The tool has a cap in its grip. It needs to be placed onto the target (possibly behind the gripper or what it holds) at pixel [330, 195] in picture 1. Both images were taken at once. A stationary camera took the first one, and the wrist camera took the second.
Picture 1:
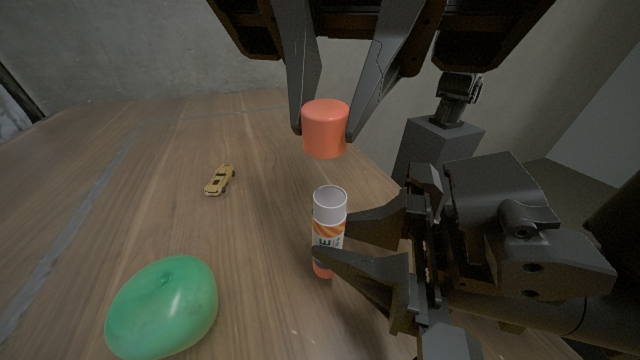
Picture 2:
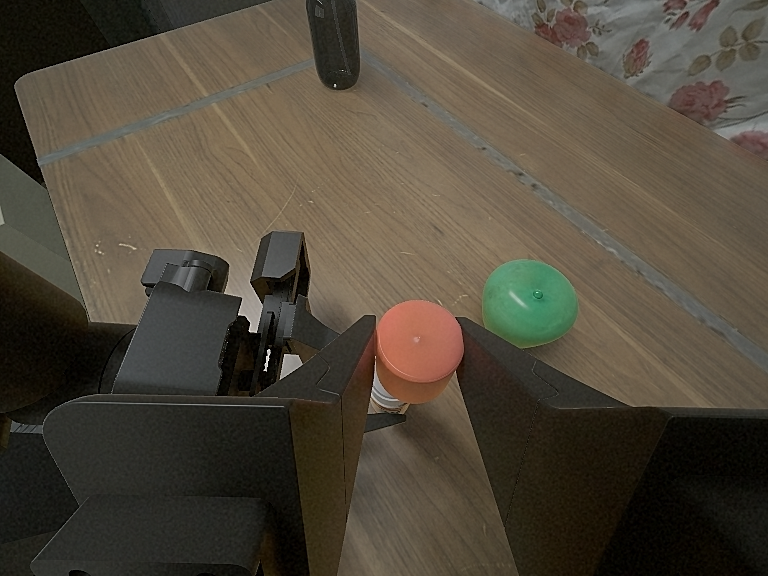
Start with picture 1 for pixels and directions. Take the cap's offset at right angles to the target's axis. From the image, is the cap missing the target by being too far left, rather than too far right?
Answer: Yes

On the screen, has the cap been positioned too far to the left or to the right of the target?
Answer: It has been positioned too far to the left.

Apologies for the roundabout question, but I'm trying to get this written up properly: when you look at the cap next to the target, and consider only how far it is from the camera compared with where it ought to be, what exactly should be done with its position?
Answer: Move it closer to the camera

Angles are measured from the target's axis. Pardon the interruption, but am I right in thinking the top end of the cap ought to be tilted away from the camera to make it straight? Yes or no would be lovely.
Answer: Yes

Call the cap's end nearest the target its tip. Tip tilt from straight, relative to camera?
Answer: 6° away from the camera.

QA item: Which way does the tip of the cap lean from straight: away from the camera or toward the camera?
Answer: The tip leans 6° away from the camera.
